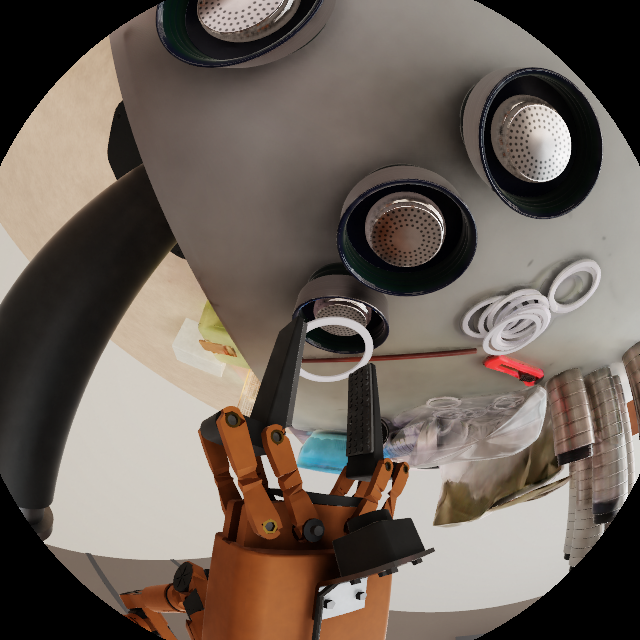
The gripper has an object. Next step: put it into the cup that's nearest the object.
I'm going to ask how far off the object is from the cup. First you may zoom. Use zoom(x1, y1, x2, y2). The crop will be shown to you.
zoom(250, 250, 430, 430)
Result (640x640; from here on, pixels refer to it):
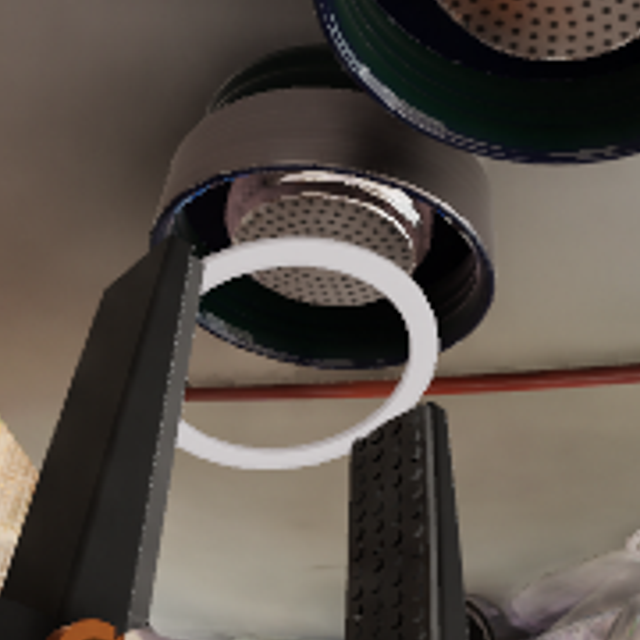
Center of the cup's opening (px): (319,284)
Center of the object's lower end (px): (284,363)
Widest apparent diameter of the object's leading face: 311 px
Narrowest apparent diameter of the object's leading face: 224 px
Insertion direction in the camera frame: [0.17, -0.79, 0.58]
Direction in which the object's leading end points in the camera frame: [-0.08, -0.59, 0.81]
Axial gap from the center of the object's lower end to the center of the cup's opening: 16 mm
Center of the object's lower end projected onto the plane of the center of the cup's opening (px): (296,292)

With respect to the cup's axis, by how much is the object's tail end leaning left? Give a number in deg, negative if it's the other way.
-13.1

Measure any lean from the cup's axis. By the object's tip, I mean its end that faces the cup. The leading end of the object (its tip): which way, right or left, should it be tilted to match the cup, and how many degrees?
Right, 13.1°

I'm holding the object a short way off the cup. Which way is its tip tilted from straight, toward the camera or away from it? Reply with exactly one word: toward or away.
away

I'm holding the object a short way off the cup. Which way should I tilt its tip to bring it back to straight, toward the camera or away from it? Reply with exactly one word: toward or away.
toward
